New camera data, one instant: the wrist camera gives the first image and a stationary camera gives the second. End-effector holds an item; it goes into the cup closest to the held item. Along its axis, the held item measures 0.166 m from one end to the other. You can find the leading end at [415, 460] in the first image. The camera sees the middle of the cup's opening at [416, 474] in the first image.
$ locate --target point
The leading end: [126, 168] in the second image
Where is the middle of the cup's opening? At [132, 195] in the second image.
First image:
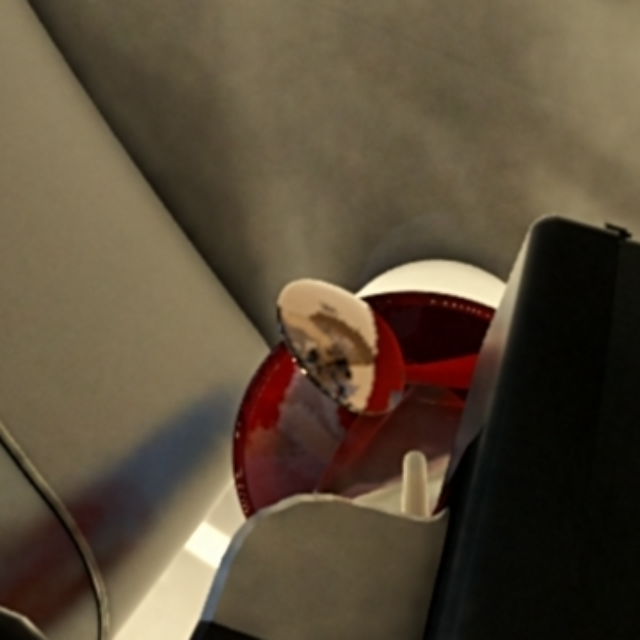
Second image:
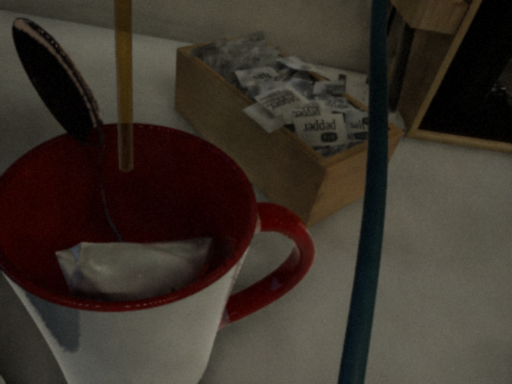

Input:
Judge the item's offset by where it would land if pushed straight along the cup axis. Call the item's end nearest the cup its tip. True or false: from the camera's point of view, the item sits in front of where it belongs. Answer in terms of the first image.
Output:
True

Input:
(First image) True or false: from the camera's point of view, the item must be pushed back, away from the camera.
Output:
True

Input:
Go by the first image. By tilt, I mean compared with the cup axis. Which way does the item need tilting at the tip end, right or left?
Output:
Right

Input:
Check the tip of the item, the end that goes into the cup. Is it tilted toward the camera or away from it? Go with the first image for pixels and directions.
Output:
Away from it

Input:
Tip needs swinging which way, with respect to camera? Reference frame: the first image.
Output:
Toward the camera.
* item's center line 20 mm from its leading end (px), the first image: [415, 480]
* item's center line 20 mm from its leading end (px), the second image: [125, 116]
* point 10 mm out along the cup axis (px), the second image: [130, 174]
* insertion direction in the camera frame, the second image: [-0.16, 0.72, 0.68]
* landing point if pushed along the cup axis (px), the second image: [127, 183]
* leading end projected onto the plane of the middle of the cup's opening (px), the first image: [417, 449]
